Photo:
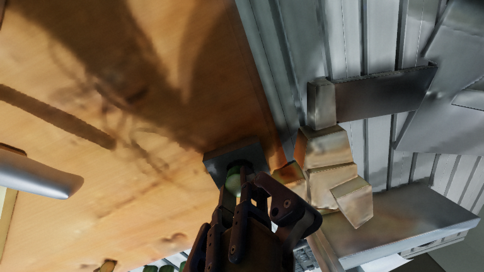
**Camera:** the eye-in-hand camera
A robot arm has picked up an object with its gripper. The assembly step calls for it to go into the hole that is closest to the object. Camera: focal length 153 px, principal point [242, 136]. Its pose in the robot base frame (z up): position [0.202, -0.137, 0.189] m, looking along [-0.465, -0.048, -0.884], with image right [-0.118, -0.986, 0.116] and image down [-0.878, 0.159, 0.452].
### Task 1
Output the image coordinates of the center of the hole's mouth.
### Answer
[240, 170]
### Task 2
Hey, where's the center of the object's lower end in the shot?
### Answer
[239, 176]
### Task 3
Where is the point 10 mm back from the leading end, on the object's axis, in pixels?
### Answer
[239, 181]
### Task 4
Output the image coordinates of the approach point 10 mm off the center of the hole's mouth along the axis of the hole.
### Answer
[240, 175]
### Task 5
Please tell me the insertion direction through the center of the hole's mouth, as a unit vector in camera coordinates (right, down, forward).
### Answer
[-0.12, -0.45, 0.88]
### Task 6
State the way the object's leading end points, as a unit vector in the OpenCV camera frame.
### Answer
[0.05, -0.30, 0.95]
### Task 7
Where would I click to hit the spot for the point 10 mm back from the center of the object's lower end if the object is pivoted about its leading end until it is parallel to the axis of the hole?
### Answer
[240, 182]
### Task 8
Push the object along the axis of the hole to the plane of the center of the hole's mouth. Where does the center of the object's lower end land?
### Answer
[239, 173]
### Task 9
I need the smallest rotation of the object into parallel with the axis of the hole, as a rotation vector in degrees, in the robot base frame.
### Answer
[8, -11, 0]
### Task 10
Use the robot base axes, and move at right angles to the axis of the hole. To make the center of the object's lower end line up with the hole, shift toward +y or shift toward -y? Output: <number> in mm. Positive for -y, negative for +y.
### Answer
+1.7
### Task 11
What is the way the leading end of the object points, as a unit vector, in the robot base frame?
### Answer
[-0.18, -0.14, -0.97]
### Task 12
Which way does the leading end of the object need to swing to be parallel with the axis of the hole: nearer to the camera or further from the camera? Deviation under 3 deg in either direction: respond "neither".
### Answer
Nearer
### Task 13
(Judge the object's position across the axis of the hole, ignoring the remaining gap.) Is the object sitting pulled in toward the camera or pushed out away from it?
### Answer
Pushed out away from the camera, 5.2 mm.
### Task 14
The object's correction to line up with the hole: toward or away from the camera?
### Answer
Toward
